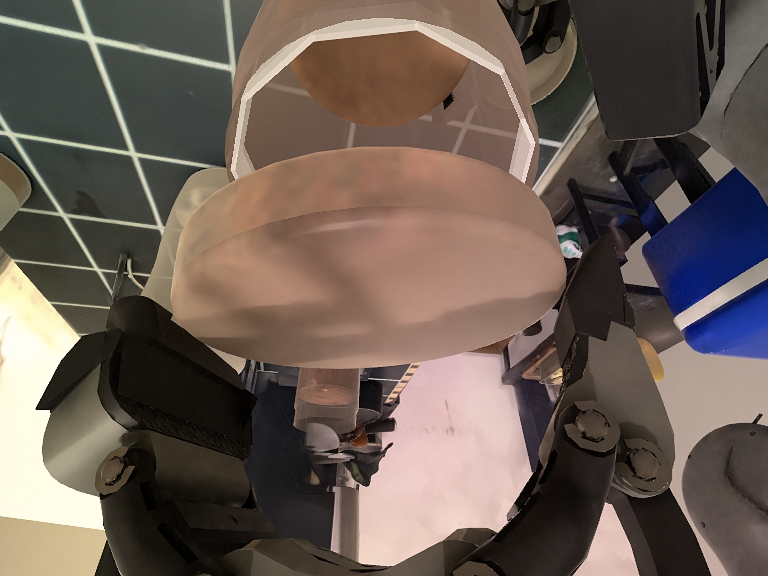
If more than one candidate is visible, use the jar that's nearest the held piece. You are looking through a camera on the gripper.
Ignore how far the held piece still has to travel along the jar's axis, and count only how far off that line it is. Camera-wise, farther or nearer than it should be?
Farther
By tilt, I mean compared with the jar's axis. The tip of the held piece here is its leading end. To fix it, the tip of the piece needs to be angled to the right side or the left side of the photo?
It needs to be angled to the right side.
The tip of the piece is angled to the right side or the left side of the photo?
It is angled to the left side.
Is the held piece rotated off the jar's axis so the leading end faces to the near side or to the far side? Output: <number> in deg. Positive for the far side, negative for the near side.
-10
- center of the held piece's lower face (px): [371, 273]
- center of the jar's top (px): [384, 189]
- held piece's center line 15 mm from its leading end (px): [374, 317]
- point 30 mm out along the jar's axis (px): [386, 257]
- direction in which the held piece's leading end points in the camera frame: [-0.08, -0.90, 0.42]
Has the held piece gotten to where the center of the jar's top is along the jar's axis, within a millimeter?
no
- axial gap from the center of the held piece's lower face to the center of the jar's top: 29.2 mm
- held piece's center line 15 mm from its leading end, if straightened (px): [370, 313]
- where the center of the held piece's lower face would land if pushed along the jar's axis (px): [371, 208]
